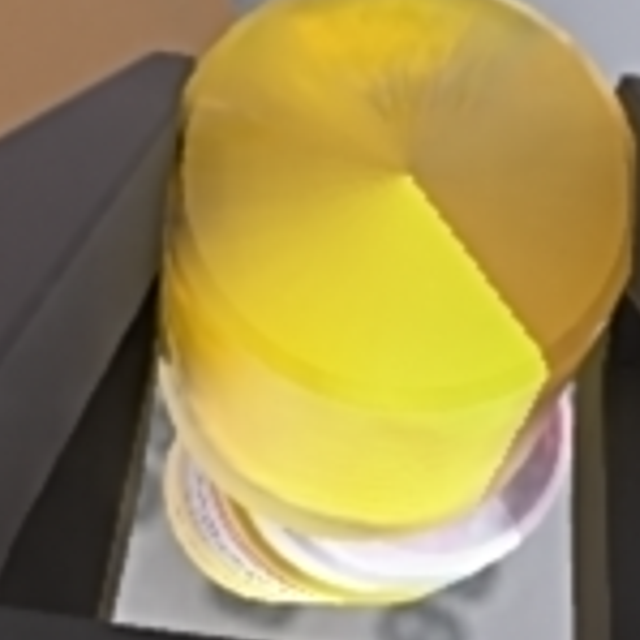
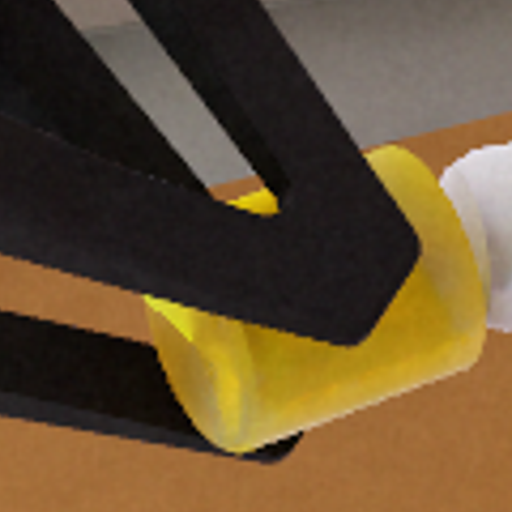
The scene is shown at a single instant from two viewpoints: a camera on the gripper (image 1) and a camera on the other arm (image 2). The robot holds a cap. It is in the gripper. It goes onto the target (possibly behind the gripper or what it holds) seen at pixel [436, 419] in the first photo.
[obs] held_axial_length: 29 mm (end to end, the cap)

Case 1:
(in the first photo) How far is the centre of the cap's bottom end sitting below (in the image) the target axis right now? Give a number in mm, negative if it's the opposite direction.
-4.0
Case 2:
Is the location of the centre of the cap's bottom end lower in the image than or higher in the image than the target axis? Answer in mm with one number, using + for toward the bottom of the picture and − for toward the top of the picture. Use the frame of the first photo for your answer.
-4.0
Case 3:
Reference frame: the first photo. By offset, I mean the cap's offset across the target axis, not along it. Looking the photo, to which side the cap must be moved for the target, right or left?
Right
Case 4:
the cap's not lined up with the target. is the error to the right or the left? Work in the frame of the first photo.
to the left
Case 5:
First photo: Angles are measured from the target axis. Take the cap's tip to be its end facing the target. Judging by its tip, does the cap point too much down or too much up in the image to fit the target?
down
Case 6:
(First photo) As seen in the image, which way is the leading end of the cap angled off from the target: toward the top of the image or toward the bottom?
bottom
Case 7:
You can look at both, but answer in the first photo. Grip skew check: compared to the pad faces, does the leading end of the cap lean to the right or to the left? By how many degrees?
0°
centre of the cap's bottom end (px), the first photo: [357, 350]
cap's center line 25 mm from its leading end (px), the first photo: [399, 202]
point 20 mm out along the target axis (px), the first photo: [497, 391]
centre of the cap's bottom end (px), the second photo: [424, 257]
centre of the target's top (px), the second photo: [452, 247]
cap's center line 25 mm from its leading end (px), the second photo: [225, 330]
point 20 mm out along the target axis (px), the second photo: [281, 276]
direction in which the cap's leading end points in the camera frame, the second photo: [0.89, -0.27, 0.37]
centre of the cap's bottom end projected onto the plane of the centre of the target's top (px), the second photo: [470, 249]
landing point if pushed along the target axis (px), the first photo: [346, 359]
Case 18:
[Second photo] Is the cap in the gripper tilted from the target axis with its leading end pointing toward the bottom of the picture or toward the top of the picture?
up
